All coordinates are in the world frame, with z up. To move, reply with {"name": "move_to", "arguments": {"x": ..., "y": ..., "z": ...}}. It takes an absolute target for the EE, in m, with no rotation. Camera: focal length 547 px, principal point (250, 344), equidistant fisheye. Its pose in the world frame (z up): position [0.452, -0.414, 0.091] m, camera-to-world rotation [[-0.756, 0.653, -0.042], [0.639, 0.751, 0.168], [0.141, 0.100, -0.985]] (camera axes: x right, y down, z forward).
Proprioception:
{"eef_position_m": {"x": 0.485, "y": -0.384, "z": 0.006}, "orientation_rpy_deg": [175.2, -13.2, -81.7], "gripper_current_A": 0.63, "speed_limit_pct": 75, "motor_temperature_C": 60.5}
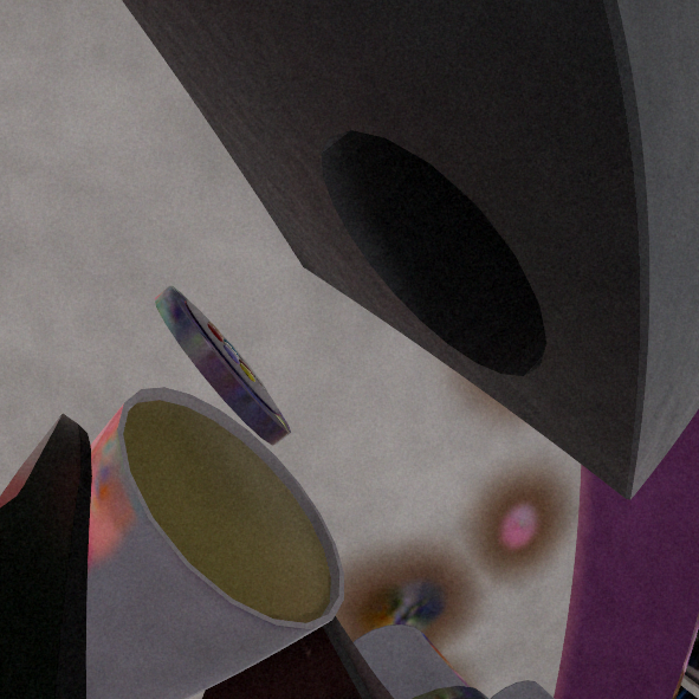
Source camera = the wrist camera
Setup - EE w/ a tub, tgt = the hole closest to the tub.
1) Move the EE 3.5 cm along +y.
{"name": "move_to", "arguments": {"x": 0.485, "y": -0.349, "z": 0.006}}
